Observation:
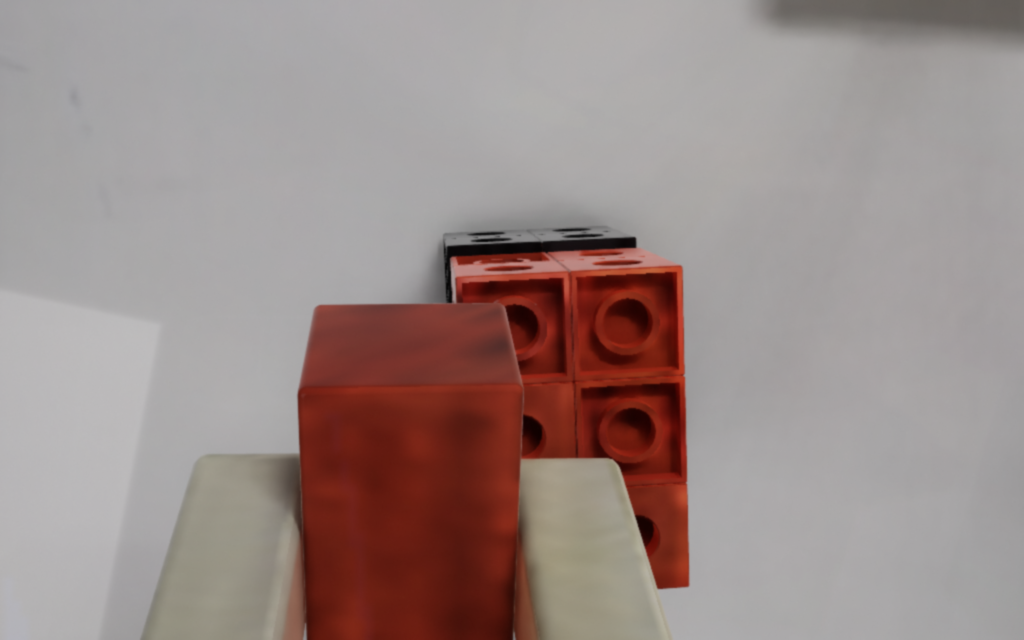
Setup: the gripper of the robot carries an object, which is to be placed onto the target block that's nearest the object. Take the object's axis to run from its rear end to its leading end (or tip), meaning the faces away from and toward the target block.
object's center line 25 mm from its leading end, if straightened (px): (407, 531)
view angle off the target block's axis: 16 degrees
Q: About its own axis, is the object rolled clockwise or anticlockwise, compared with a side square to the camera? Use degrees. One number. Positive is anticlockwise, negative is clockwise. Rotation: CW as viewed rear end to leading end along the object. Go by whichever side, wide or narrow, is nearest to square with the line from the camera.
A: -1
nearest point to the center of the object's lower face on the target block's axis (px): (588, 459)
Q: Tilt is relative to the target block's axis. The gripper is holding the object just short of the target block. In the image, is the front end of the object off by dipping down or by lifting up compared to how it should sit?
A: up
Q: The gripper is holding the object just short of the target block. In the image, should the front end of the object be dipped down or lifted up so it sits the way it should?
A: down
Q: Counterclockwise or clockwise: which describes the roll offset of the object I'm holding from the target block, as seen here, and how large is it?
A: Clockwise, 3°.
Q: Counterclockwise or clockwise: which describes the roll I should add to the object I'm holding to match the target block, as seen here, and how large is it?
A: Counterclockwise, 3°.
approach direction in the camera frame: [-0.07, -0.14, 0.99]
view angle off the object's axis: 30 degrees
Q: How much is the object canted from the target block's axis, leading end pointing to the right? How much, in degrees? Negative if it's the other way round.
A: -1
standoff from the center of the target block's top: 15 mm
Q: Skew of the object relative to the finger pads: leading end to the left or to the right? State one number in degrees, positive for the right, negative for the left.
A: 0
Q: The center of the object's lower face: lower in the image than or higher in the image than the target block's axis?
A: lower
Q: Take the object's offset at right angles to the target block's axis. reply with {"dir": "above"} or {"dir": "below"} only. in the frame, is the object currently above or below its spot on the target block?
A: {"dir": "below"}
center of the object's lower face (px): (409, 480)
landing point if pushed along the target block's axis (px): (410, 455)
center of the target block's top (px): (575, 436)
